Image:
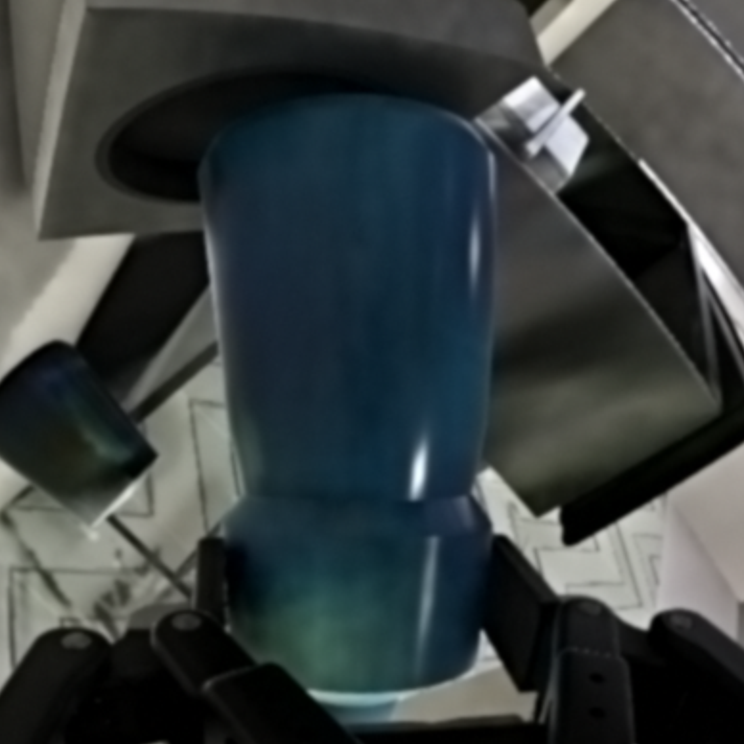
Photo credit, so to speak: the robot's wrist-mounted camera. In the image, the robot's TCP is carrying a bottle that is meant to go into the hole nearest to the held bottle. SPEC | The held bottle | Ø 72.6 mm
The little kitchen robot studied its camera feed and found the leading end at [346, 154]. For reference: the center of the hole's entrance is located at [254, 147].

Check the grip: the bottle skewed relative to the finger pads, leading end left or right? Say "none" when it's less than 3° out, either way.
none

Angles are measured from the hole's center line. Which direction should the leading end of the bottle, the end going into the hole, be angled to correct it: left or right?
left
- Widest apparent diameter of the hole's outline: 294 px
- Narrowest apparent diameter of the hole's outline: 123 px
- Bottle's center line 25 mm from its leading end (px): [352, 249]
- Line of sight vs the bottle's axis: 67°
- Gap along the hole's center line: 6.5 mm
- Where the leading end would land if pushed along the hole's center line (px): [341, 132]
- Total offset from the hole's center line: 22.1 mm
